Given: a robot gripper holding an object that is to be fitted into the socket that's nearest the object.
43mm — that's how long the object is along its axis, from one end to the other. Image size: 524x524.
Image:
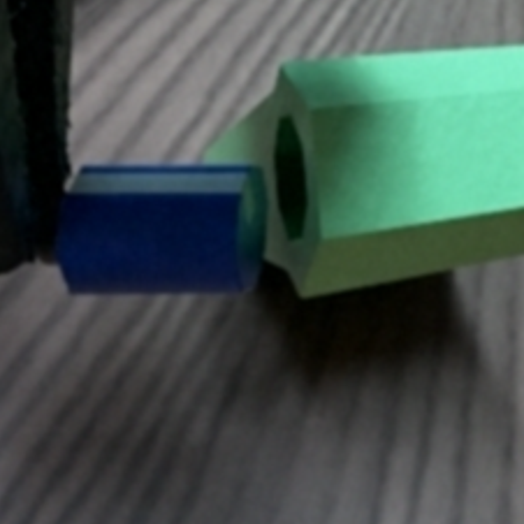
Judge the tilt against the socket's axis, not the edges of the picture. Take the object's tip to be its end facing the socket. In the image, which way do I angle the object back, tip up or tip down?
Tip up
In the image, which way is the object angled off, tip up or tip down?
Tip down
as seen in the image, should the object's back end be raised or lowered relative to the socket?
it should be lowered.
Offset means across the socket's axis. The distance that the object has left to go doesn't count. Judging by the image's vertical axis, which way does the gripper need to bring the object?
Up
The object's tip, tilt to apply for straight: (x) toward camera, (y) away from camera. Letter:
y
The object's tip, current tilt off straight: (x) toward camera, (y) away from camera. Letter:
x
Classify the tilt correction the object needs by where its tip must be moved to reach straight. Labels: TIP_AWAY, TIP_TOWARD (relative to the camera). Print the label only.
TIP_AWAY
